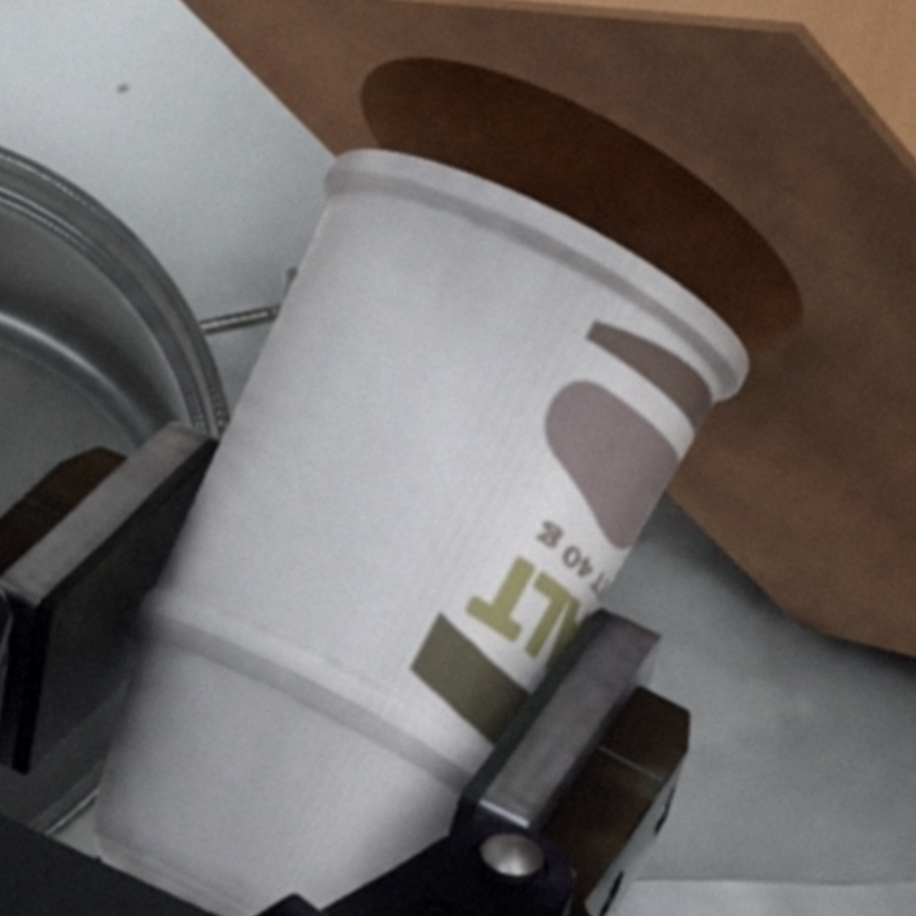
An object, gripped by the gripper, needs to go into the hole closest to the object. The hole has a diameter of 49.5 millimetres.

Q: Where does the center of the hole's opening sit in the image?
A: [578, 209]
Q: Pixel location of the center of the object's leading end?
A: [540, 264]
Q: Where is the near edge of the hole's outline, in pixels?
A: [626, 129]
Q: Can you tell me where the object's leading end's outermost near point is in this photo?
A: [570, 216]
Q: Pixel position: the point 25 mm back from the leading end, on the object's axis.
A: [426, 487]
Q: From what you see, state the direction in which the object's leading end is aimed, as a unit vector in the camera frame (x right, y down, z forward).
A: [0.46, -0.87, 0.17]
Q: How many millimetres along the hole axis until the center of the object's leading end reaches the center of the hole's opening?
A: 6.5 mm
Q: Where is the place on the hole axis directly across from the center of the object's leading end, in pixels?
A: [546, 263]
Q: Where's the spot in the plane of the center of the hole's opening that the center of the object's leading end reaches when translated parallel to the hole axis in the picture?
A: [571, 211]
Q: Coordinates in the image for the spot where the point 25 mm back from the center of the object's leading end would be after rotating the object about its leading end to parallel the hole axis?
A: [416, 475]
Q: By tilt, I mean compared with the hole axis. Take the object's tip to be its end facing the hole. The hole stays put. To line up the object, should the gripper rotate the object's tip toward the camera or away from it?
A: Rotate the tip 6° away from the camera.
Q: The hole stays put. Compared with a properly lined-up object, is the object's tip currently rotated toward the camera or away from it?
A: The tip is rotated 6° toward the camera.
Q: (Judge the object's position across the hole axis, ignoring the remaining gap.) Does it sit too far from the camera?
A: Yes.
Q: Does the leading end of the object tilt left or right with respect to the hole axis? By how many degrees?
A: 3 degrees left
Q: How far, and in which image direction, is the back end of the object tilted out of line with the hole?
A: 3° to the right
